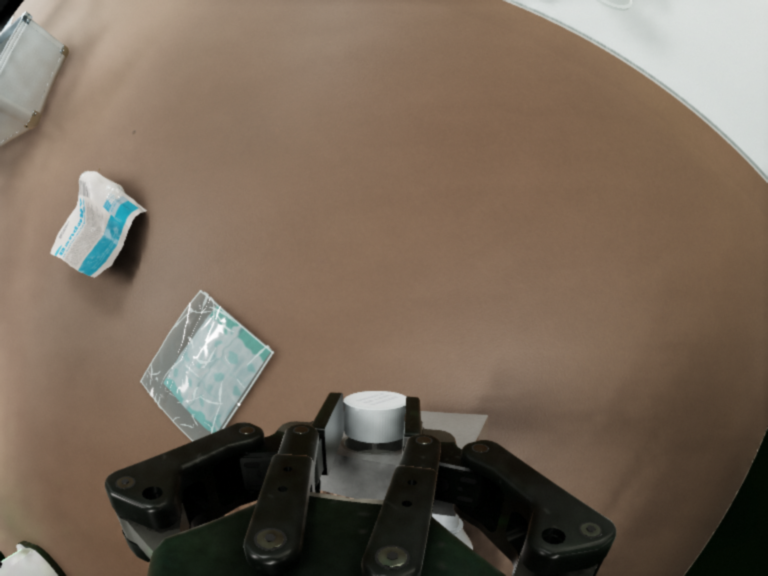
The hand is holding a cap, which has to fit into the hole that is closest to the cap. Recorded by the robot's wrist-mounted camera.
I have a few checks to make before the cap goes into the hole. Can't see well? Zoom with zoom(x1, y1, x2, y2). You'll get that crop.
zoom(310, 360, 430, 480)
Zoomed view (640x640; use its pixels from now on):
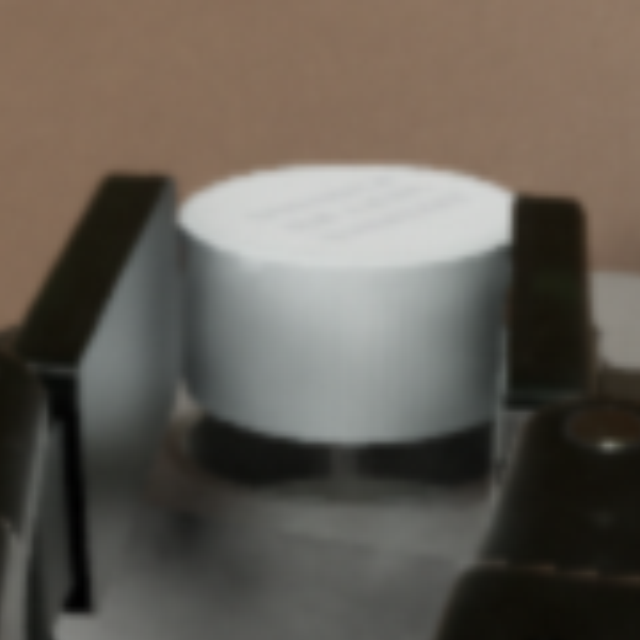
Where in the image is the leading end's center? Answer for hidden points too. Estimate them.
[356, 377]
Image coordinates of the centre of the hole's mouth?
[351, 440]
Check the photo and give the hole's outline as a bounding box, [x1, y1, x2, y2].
[183, 390, 518, 499]
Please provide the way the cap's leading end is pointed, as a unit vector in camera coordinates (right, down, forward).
[0.00, 1.00, -0.03]
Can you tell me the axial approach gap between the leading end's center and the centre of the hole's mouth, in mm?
8.9 mm
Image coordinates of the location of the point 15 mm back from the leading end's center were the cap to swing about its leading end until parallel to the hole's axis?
[355, 212]
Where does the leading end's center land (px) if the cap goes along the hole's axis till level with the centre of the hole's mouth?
[356, 471]
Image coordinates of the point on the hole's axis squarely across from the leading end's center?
[351, 349]
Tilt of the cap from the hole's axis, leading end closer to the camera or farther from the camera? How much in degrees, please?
Farther, 4°
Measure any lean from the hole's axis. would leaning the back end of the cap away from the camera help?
yes
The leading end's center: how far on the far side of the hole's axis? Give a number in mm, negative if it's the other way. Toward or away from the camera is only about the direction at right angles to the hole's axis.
-8.5
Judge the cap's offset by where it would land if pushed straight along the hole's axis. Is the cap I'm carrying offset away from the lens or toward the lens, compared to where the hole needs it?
It's offset toward the lens.
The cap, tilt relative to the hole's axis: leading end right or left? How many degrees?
0°
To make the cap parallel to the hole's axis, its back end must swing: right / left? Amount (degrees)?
0°
